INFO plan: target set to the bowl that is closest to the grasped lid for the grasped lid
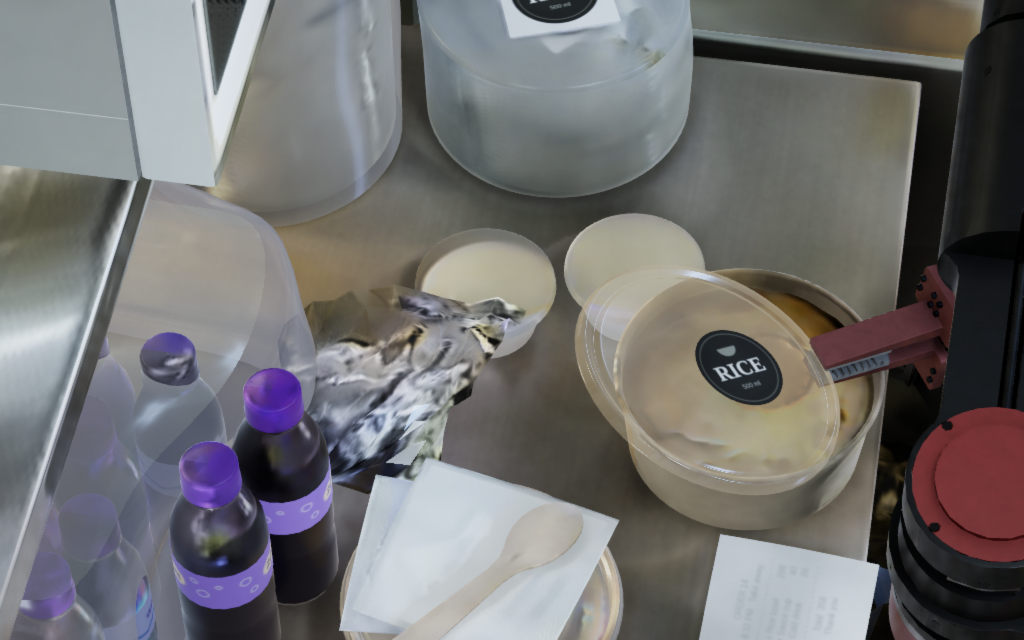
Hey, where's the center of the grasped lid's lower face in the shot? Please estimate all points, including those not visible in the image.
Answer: (708, 379)
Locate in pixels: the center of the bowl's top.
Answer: (749, 371)
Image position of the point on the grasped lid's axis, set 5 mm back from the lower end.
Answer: (712, 373)
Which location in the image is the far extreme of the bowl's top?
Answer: (756, 267)
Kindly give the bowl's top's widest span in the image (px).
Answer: 271
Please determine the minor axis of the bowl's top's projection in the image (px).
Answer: 212
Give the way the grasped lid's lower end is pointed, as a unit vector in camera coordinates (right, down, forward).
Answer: [-0.37, 0.64, 0.68]
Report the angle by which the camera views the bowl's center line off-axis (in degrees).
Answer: 38
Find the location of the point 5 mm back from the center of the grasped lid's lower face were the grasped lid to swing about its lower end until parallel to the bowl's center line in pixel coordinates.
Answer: (708, 373)
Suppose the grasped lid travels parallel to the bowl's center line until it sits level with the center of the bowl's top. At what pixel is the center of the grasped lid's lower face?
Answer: (704, 426)
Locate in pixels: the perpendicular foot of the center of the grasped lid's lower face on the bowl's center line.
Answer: (752, 323)
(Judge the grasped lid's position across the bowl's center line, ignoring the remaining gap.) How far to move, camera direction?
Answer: 38.7 mm away from the camera.
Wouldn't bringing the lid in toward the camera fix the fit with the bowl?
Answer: No
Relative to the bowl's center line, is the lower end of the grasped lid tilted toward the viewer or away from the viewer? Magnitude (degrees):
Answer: 7° toward
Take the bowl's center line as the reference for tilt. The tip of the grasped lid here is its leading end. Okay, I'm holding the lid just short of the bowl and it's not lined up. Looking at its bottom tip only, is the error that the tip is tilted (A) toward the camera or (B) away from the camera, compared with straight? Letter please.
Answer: A
